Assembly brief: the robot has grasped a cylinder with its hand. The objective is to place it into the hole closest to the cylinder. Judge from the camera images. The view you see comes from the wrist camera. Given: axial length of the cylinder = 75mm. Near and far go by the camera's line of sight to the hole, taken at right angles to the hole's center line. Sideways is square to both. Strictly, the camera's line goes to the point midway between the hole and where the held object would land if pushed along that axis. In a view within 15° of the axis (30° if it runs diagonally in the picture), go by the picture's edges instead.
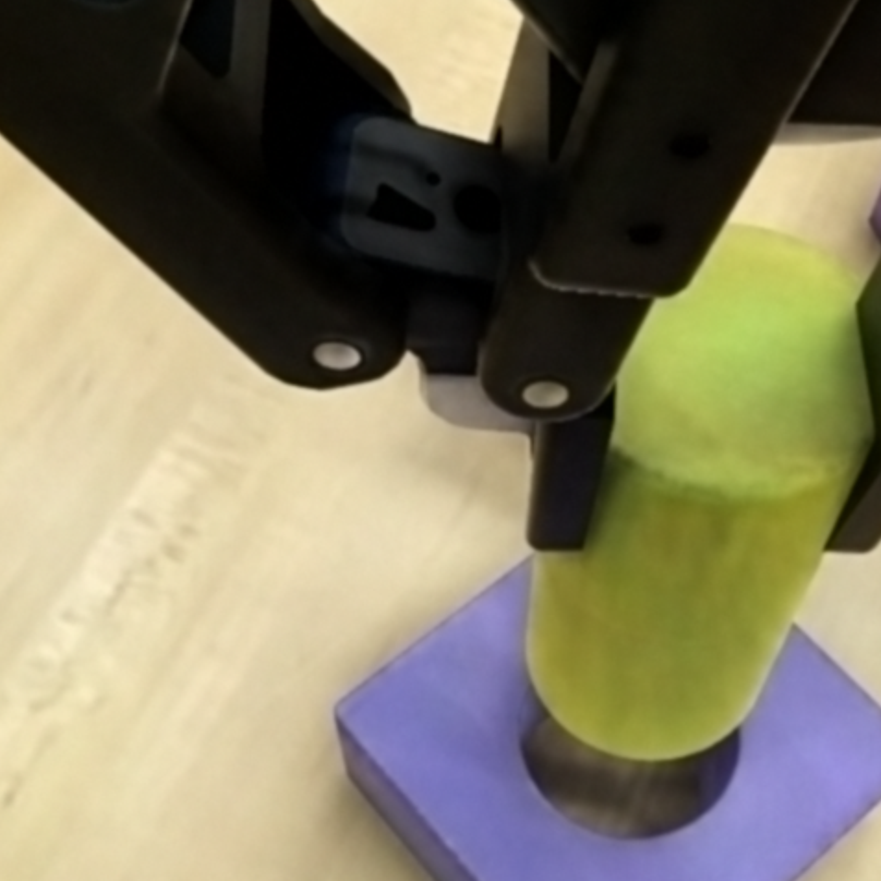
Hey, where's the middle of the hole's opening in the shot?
(629, 730)
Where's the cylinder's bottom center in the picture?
(644, 650)
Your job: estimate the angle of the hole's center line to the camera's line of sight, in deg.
21°
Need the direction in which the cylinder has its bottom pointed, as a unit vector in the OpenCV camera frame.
[-0.02, 0.46, 0.89]
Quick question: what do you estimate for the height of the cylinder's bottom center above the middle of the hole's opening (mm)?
25.0 mm
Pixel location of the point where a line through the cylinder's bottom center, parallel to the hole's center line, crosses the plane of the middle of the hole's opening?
(625, 706)
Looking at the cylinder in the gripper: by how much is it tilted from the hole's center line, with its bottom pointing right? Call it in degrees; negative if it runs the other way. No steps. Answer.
2
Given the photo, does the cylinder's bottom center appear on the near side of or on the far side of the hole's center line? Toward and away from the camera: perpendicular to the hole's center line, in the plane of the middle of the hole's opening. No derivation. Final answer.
Far side
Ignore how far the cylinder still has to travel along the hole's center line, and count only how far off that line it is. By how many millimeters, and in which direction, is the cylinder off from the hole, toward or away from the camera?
4.1 mm away from the camera
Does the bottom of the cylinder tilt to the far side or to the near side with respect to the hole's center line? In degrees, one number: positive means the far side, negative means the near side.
-3
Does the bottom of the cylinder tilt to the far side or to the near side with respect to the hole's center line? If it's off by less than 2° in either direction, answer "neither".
Near side
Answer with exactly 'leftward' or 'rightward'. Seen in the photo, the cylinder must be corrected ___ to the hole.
rightward
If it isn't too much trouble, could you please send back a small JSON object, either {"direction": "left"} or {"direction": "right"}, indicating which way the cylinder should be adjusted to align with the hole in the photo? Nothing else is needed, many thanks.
{"direction": "right"}
